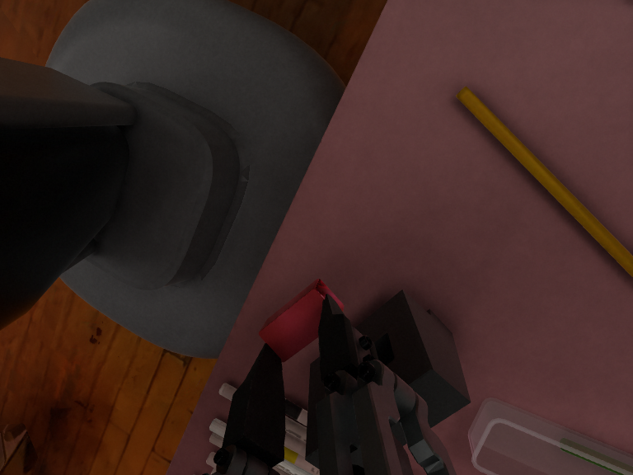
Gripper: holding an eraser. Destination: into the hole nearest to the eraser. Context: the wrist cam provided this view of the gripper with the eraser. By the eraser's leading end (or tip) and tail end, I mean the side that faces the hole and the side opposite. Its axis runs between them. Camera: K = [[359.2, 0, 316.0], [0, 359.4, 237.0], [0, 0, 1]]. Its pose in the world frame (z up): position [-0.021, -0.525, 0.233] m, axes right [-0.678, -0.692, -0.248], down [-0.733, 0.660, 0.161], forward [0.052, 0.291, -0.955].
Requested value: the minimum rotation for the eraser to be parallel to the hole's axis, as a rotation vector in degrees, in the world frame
[-1, -12, 3]
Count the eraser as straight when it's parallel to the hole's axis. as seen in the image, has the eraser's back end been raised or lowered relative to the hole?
it's been raised.
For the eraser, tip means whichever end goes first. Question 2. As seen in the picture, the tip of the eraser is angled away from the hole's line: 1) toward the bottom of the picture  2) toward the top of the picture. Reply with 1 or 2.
1
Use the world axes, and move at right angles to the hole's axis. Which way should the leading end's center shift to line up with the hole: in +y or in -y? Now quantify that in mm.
+y, 1 mm
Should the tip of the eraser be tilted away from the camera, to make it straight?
Yes
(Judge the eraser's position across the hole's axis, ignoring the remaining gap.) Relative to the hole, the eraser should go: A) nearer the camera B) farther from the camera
B
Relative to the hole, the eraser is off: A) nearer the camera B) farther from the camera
A
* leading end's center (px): (314, 334)
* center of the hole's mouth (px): (359, 368)
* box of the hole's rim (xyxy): [329, 332, 394, 406]
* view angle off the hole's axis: 57 deg
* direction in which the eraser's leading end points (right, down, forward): [0.66, 0.75, 0.07]
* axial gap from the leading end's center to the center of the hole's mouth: 34 mm
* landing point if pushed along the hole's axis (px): (361, 372)
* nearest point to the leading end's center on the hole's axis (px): (313, 332)
